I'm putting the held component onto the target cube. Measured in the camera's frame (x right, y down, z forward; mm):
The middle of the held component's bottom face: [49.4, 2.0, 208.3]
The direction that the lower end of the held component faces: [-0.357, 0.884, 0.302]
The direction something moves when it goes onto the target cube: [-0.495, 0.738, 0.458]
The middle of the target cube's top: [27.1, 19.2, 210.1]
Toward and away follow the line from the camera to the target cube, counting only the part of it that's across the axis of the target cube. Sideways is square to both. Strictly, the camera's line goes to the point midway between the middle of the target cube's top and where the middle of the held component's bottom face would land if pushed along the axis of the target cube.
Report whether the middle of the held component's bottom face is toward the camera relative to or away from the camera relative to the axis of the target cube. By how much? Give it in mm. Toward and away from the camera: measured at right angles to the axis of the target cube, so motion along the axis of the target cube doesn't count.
12.1 mm away
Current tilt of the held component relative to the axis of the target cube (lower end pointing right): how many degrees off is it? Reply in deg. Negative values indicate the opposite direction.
+13
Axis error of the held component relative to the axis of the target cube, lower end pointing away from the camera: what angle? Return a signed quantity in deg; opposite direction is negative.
-7
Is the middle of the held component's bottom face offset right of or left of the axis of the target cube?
Right
